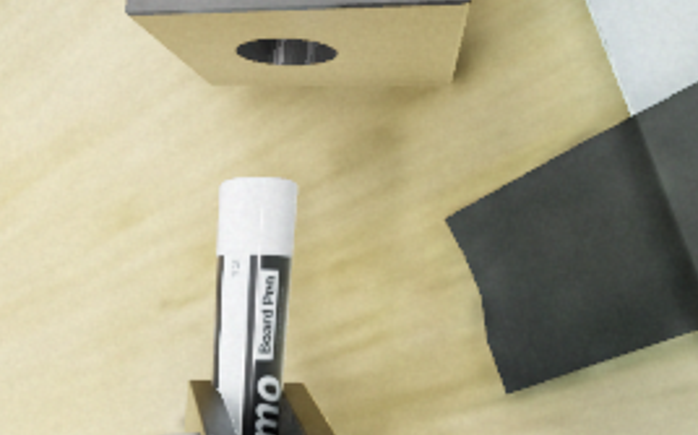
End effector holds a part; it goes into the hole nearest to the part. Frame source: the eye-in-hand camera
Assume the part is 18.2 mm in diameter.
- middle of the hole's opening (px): [285, 52]
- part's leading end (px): [258, 183]
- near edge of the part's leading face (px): [258, 176]
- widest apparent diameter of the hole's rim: 103 px
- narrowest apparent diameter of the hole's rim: 27 px
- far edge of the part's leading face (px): [258, 190]
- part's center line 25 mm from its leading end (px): [252, 289]
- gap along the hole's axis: 28 mm
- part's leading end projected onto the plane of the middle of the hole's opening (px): [275, 55]
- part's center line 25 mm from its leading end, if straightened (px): [245, 289]
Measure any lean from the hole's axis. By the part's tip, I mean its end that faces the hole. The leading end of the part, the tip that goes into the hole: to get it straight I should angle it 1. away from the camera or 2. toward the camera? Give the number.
2
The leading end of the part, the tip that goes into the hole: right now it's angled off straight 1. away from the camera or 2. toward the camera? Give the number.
1
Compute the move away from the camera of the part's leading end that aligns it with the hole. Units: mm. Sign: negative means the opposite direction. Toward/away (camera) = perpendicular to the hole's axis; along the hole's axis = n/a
-2
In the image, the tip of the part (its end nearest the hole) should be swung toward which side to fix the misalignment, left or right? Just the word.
right
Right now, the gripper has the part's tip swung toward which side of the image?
Left
